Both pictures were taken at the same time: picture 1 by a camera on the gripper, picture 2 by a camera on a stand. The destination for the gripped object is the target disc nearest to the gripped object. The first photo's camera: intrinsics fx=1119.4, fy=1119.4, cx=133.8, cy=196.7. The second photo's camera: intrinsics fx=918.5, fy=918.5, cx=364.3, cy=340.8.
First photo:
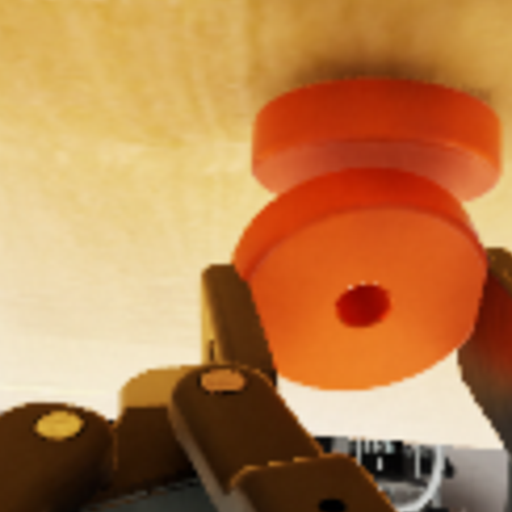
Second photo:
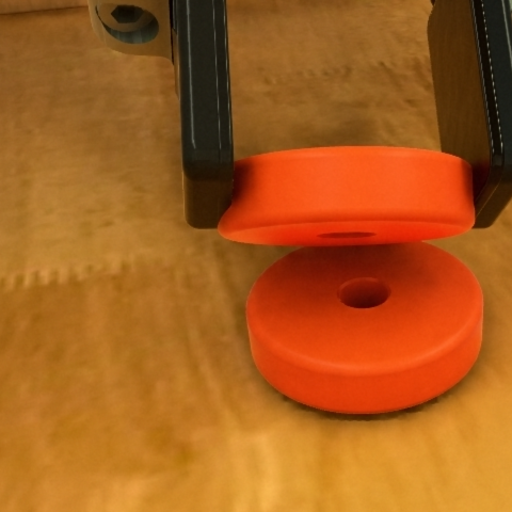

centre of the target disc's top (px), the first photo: (373, 181)
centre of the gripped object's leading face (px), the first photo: (351, 263)
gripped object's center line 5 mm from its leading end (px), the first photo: (357, 285)
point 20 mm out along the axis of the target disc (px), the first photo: (370, 310)
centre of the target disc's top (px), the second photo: (363, 292)
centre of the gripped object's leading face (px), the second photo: (346, 235)
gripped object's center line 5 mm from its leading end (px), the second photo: (345, 201)
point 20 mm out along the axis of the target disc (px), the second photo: (358, 178)
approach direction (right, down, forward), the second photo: [0.04, 0.79, 0.61]
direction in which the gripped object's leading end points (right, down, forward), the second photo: [0.03, 1.00, 0.02]
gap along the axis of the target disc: 12.5 mm
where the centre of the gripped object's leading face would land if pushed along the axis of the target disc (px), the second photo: (350, 304)
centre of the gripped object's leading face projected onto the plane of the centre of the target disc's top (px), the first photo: (353, 185)
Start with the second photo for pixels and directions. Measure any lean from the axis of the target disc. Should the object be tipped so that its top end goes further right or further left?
left
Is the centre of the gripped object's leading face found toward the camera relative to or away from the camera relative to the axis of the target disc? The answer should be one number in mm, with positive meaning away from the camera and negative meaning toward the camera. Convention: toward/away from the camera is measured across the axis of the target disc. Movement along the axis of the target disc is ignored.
-3.0
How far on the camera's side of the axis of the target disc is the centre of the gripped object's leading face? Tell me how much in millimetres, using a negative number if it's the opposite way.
3.0
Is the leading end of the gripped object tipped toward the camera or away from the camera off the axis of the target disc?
toward
